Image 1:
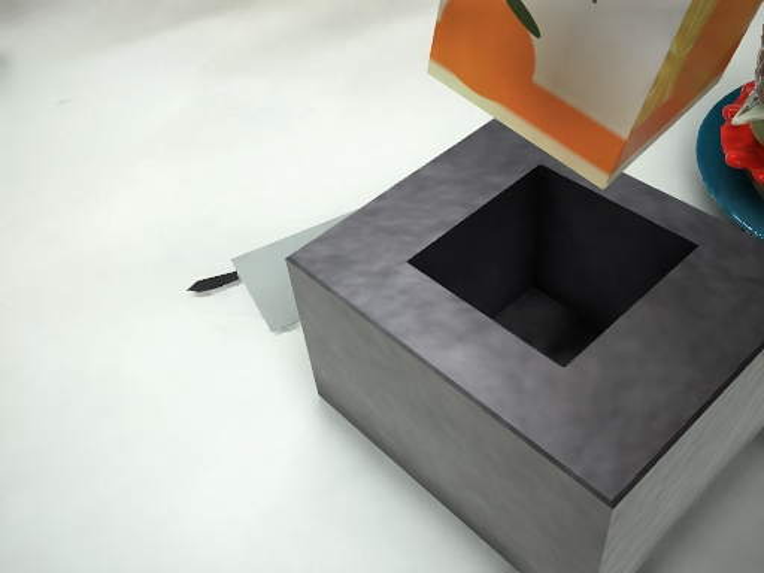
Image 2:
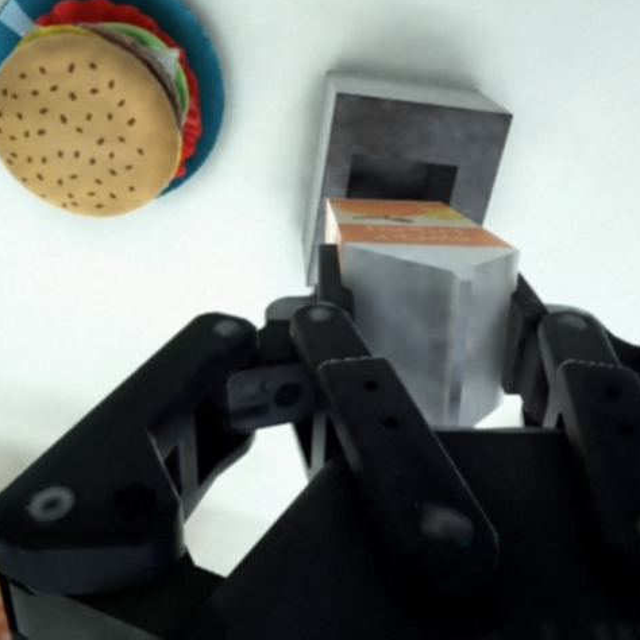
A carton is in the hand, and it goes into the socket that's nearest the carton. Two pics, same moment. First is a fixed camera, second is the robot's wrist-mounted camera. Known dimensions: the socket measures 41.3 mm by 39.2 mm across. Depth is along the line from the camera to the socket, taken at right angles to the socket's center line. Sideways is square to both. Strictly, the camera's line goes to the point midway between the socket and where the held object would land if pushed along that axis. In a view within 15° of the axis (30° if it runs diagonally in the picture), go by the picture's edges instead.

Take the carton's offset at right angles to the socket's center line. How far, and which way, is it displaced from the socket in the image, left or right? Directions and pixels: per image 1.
1.7 mm right
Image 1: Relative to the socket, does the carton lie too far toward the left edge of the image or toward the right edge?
It lies too far toward the right edge.
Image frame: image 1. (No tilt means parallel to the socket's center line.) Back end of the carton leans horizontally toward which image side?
Right
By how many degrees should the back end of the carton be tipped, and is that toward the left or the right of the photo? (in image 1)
13°, toward the left.
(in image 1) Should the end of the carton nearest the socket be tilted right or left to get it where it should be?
right
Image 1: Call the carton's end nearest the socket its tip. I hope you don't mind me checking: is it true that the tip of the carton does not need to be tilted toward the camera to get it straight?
No
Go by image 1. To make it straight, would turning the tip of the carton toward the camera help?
Yes
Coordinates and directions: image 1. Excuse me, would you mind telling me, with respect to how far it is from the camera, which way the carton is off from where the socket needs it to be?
Too far from the camera
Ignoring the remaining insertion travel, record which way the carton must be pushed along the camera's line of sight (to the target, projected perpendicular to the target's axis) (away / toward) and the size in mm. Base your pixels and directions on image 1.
Toward, 11.2 mm
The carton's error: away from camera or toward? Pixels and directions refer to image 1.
Away from the camera.
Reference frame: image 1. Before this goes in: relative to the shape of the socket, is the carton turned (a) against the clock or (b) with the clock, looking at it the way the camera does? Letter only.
a
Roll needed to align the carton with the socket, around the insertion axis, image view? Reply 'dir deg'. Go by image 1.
cw 5
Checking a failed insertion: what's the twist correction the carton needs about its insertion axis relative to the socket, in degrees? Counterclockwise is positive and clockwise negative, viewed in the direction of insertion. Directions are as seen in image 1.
-5°
